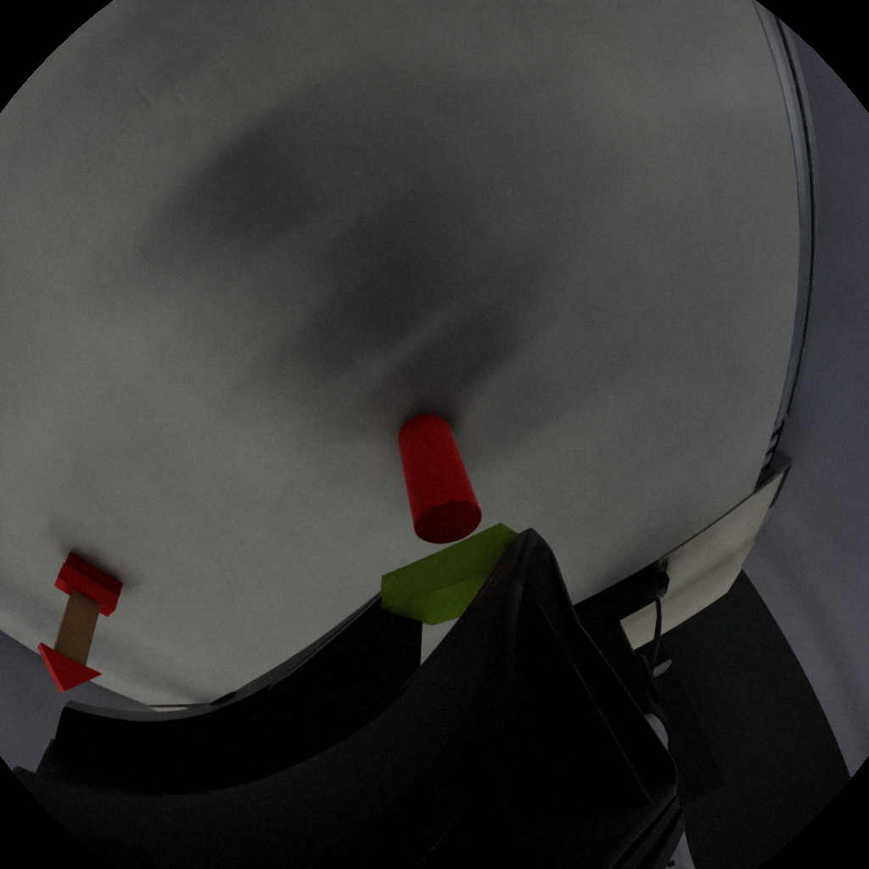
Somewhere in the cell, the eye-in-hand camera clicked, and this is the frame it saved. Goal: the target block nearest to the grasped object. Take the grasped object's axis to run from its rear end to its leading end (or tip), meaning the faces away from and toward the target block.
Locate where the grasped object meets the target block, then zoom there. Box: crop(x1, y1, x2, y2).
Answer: crop(310, 430, 540, 660)
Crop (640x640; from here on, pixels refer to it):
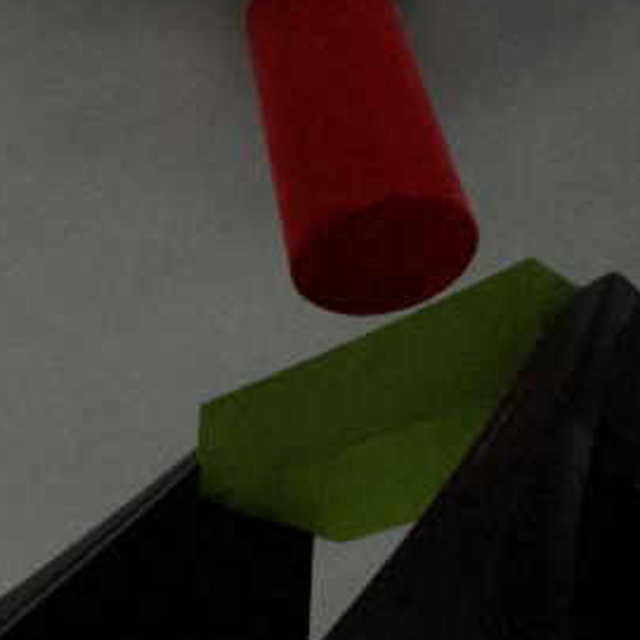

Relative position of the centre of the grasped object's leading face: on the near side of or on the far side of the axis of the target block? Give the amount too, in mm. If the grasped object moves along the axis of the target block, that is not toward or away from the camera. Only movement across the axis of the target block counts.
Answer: Far side, 2 mm

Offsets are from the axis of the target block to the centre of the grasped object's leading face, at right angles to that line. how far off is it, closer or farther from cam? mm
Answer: farther, 2 mm

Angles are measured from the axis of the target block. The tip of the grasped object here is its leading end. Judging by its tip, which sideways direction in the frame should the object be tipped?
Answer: Left

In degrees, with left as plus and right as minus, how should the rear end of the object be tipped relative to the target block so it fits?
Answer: -11°

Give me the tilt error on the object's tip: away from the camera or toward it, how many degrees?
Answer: Toward the camera, 4°

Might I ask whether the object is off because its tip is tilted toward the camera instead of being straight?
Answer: Yes
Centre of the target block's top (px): [386, 260]
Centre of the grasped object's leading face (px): [419, 375]
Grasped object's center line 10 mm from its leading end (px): [423, 452]
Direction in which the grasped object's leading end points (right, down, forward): [-0.02, -0.70, 0.72]
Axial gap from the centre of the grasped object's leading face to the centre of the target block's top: 16 mm
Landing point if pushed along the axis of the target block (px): [389, 269]
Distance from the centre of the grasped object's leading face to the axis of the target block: 2 mm
